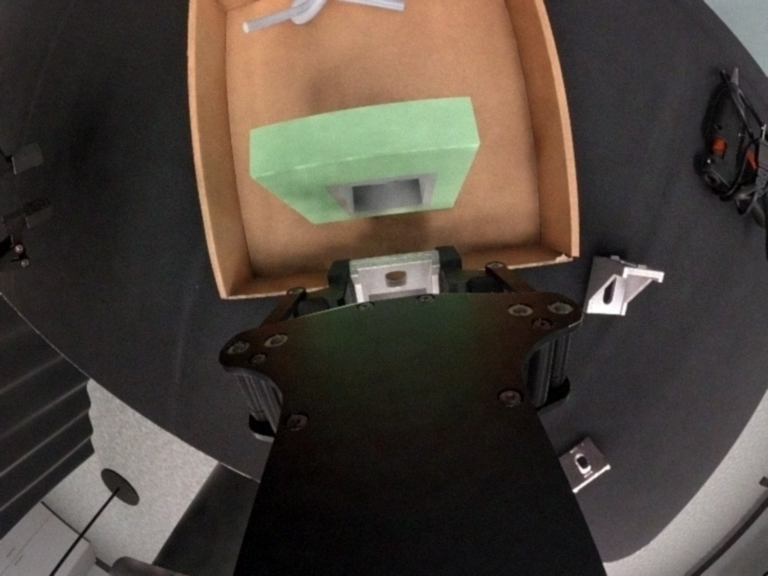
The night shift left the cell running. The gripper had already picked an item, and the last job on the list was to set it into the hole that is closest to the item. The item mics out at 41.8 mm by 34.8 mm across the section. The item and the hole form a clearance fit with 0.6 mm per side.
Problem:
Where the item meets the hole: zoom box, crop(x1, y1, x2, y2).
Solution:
crop(310, 110, 490, 290)
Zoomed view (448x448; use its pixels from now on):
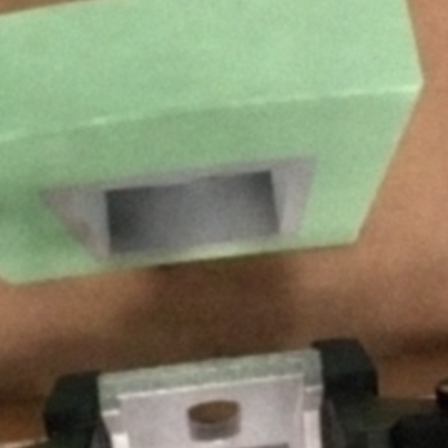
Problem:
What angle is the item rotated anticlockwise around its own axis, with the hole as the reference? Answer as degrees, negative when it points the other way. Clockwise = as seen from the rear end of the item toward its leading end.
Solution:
-2.3
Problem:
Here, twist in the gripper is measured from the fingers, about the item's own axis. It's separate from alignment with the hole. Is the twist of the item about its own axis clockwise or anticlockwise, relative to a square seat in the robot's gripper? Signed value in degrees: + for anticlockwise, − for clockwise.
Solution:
-1.5
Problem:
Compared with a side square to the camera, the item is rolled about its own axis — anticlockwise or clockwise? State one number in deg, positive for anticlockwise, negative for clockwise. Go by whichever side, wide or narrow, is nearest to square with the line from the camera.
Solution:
-0.3
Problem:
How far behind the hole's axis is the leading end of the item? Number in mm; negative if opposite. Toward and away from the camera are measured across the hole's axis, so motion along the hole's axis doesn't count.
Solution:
0.4
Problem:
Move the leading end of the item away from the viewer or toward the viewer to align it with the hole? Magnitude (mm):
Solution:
0.4 mm toward
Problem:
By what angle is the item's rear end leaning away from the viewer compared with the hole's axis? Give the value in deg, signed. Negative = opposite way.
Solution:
-15.4
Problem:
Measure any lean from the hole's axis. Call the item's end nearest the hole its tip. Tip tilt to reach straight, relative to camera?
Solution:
15.4° toward the camera.
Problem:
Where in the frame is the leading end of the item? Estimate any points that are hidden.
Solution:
[211, 395]
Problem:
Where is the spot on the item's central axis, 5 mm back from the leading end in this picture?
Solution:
[214, 421]
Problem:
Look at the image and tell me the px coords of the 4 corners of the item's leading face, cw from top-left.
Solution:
[182, 361], [231, 355], [234, 422], [194, 427]
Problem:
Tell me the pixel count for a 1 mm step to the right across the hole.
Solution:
5.5
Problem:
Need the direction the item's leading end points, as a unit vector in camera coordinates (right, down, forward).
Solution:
[-0.11, -0.95, 0.30]
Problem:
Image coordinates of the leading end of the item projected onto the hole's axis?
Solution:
[208, 395]
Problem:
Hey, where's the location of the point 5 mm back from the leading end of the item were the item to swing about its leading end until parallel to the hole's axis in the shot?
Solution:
[214, 423]
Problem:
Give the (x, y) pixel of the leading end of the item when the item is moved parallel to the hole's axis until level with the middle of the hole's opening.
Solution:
[191, 217]
